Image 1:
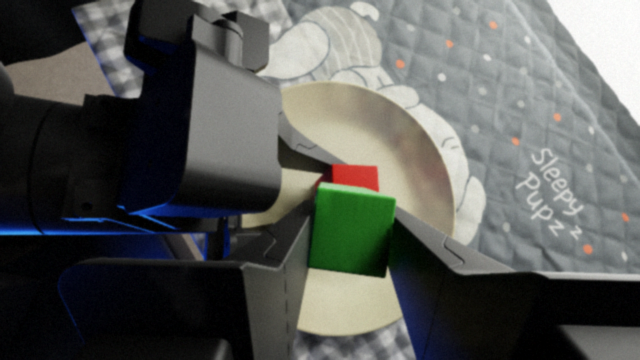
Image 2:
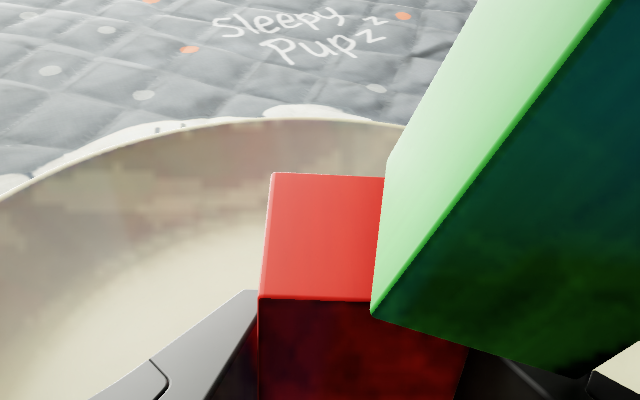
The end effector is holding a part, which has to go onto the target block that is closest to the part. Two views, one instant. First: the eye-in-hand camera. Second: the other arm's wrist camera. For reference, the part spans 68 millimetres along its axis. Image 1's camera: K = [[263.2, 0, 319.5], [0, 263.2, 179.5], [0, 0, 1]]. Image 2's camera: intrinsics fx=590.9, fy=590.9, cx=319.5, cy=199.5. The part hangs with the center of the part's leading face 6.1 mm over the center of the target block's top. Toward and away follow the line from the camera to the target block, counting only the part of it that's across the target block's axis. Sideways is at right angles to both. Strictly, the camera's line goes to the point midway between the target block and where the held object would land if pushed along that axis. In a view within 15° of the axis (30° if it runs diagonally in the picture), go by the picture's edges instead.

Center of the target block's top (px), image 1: (356, 188)
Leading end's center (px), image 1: (339, 208)
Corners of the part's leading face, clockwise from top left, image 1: (320, 181), (366, 187), (359, 234), (313, 228)
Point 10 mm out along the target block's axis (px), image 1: (361, 185)
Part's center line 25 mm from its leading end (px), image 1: (342, 214)
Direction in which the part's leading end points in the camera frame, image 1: [0.02, -0.02, 1.00]
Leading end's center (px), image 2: (472, 261)
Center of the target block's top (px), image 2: (364, 228)
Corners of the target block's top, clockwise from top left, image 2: (270, 167), (446, 176), (486, 308), (255, 298)
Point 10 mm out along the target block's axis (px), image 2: (372, 177)
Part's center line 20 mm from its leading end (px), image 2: (558, 166)
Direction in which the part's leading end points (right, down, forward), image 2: [-0.30, 0.61, 0.73]
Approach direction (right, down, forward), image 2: [-0.07, 0.79, 0.61]
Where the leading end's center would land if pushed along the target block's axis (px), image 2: (463, 292)
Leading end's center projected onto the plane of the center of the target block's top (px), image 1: (337, 209)
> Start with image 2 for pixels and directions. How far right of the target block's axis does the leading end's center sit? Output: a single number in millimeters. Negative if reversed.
16.4
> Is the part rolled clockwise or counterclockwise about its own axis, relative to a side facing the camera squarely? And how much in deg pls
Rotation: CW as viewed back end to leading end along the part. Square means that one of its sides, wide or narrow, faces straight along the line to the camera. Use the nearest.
32.0 degrees counterclockwise
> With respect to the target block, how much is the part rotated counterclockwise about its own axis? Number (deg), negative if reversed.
-7.2
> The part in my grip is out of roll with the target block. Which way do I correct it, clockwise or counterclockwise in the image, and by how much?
Counterclockwise, by 7.2°.
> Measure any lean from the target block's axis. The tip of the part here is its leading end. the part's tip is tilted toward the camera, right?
no
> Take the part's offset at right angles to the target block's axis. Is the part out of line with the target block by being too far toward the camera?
Yes
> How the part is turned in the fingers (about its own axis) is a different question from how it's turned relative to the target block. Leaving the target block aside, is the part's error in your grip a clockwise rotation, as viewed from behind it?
Yes
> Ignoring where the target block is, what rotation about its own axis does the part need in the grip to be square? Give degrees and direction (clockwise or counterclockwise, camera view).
6.2° counterclockwise
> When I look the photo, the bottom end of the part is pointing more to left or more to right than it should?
left
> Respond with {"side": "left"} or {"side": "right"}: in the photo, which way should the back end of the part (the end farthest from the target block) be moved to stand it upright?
{"side": "left"}
